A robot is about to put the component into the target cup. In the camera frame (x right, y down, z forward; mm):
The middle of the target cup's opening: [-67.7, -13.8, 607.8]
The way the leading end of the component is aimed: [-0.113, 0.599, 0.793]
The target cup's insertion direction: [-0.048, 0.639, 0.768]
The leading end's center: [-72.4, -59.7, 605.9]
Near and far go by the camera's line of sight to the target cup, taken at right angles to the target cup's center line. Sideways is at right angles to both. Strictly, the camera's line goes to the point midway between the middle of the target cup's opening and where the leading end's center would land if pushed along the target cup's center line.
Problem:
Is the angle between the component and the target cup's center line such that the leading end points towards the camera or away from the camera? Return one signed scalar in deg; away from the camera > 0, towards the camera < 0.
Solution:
3
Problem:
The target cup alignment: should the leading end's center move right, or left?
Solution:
Right
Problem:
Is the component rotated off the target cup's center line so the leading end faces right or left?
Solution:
Left
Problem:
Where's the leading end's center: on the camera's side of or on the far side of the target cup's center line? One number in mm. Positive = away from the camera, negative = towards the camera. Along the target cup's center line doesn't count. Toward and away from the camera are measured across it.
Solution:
35
